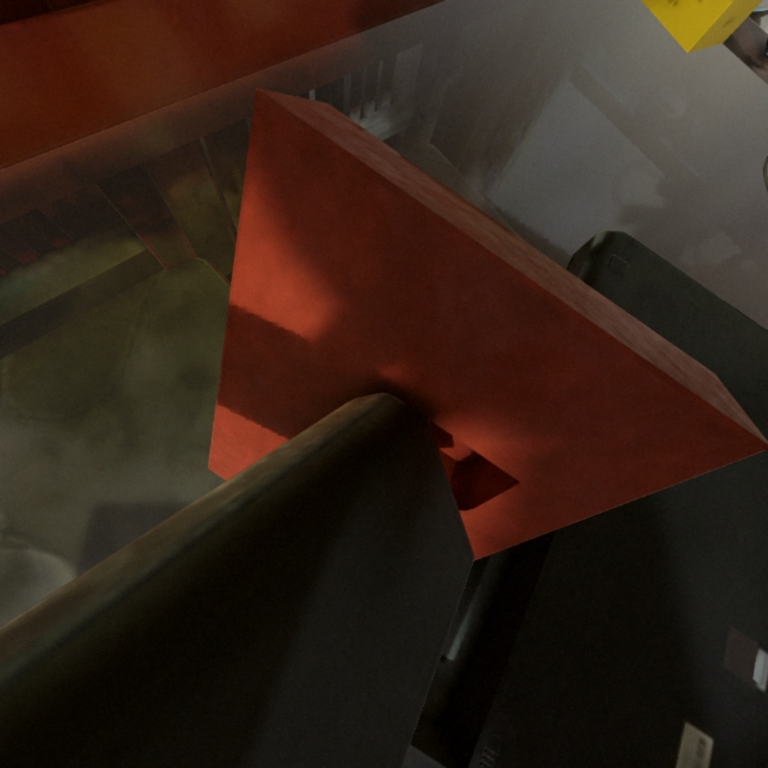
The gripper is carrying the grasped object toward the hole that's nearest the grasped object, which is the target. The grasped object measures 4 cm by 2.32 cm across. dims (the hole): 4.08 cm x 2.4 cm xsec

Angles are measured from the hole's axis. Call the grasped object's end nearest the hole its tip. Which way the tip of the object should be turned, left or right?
It should be turned to the left.
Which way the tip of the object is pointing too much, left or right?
It points too much to the right.
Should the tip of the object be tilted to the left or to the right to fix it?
The tip should be tilted to the left.
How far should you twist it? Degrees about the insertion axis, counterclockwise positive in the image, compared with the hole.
+34
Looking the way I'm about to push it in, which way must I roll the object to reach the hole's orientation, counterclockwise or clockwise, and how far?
Counterclockwise, 34°.
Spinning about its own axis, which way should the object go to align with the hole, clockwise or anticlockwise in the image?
It should go anticlockwise.
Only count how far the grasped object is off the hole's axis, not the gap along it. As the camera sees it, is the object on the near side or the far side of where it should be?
the near side
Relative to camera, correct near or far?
Far
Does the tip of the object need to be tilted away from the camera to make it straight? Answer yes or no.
no
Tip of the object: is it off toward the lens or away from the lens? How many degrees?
Away from the lens, 10°
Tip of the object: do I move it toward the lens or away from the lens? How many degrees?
Toward the lens, 10°
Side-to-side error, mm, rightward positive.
-2.0 mm
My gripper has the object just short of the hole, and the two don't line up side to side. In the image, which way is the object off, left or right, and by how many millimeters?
Left, 2.0 mm
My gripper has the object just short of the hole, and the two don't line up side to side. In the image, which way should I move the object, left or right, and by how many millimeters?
Right, 2.0 mm
